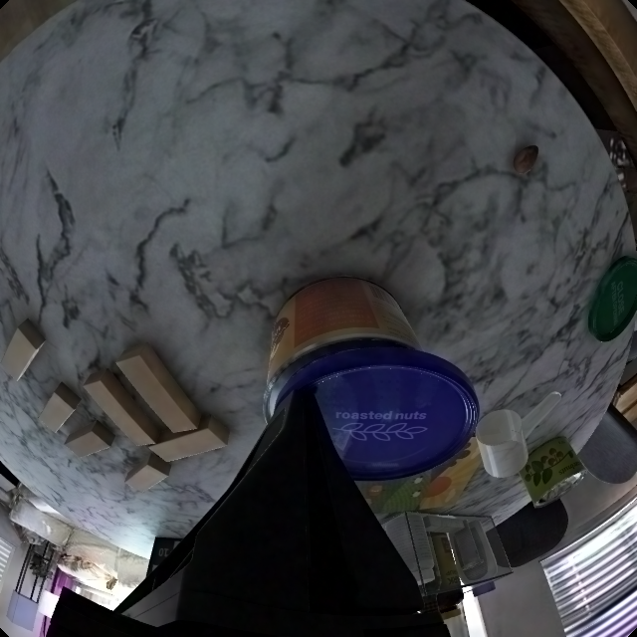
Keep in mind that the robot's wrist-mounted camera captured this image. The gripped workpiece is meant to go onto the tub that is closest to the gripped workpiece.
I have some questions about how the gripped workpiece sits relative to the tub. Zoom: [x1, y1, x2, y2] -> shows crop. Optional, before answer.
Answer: [210, 210, 550, 550]
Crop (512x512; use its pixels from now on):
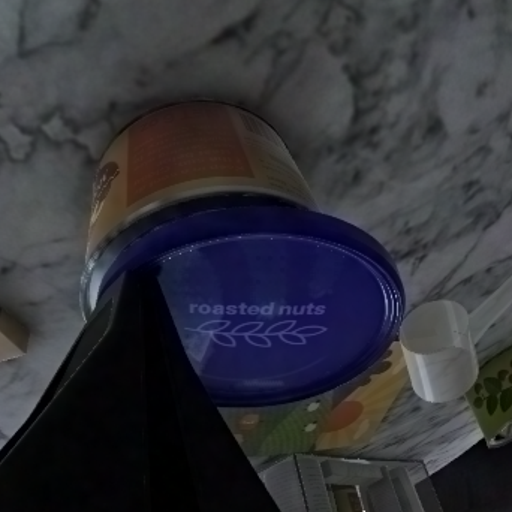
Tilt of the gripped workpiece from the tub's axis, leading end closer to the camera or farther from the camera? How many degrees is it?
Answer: Closer, 2°
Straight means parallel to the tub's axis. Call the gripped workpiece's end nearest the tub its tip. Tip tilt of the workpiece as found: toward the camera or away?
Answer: As found, the tip is tilted 2° toward the camera.
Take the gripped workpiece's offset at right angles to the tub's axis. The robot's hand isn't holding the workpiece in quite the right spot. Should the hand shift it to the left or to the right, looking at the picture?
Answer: It should shift it to the left.
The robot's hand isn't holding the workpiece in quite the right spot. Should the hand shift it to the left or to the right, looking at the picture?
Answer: It should shift it to the left.
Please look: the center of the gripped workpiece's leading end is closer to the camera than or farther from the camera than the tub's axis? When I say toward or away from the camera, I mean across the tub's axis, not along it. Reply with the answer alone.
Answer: Closer
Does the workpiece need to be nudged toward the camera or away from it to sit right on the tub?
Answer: Away from it
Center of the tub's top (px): (217, 303)
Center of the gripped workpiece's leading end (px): (250, 322)
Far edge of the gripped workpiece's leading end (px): (263, 390)
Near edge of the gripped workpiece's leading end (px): (228, 206)
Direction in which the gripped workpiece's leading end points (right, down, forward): [0.08, -0.56, 0.82]
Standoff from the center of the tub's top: 0.0130 m
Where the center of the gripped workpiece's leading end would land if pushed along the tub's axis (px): (242, 289)
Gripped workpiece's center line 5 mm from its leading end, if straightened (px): (254, 335)
